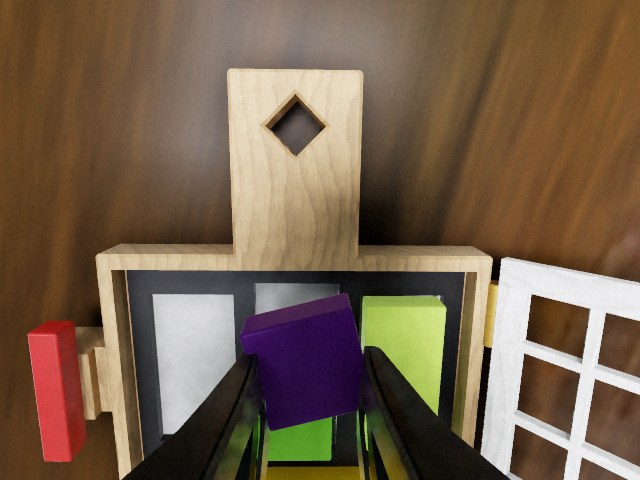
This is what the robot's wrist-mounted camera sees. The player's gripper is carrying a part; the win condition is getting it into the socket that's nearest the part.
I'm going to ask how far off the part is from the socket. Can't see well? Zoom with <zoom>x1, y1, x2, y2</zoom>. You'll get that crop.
<zoom>200, 190, 430, 420</zoom>
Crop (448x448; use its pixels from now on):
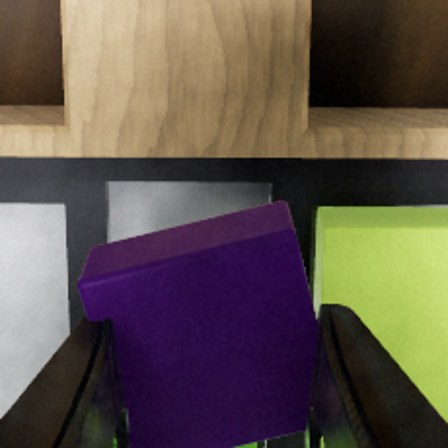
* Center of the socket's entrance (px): [188, 259]
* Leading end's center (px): [212, 311]
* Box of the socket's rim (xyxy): [104, 181, 272, 334]
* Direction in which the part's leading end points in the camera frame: [-0.03, -0.22, 0.98]
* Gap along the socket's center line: 34 mm
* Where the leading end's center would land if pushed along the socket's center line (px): [214, 221]
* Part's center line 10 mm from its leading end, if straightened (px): [211, 350]
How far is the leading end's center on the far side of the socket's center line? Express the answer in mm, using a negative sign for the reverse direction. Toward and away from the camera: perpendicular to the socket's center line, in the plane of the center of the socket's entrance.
-8
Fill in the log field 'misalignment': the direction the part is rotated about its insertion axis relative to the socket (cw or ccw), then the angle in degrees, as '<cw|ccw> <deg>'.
ccw 15
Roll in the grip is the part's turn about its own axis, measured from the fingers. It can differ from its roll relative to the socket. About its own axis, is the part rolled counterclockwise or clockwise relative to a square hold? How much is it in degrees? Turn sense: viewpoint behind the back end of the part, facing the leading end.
Counterclockwise, 13°
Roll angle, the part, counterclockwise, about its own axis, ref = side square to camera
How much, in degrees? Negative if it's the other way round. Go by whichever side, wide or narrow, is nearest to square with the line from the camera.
14
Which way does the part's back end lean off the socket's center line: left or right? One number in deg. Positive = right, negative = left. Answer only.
1
